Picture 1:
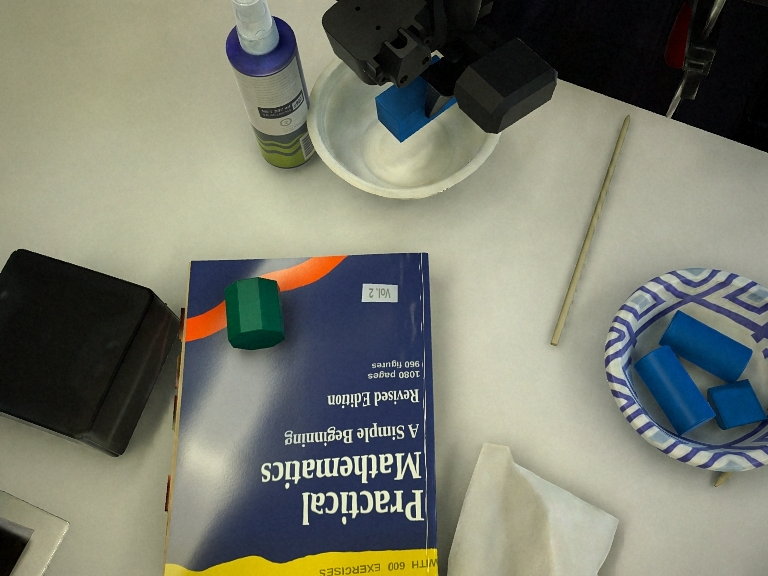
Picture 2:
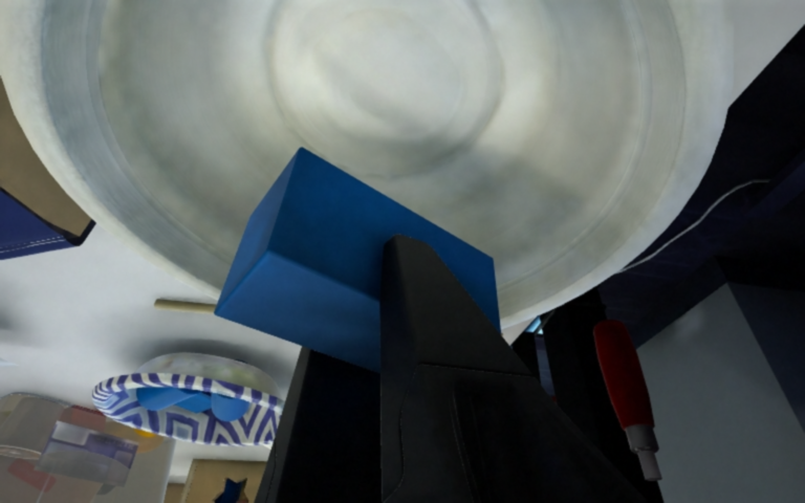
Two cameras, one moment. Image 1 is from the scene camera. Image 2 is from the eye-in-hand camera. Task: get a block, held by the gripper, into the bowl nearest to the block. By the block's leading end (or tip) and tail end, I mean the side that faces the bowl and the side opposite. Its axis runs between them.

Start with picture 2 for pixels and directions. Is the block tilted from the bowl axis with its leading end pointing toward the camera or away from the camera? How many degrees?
Away, 1 degree
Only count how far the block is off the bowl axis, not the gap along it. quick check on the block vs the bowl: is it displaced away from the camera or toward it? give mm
away from the camera, 11 mm
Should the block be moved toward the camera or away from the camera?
toward the camera
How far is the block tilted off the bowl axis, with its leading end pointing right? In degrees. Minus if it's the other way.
1
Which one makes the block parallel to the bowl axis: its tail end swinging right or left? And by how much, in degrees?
Right, 1 degree
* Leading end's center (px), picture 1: (418, 109)
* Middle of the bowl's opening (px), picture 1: (404, 110)
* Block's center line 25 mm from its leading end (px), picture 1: (417, 91)
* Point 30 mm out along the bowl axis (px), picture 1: (403, 87)
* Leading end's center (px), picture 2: (376, 237)
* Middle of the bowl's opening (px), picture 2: (369, 200)
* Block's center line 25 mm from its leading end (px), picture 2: (367, 318)
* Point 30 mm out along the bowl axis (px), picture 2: (358, 302)
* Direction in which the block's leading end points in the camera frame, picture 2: [0.05, -0.77, 0.63]
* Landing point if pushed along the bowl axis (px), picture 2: (377, 230)
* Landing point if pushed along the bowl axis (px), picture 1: (418, 111)
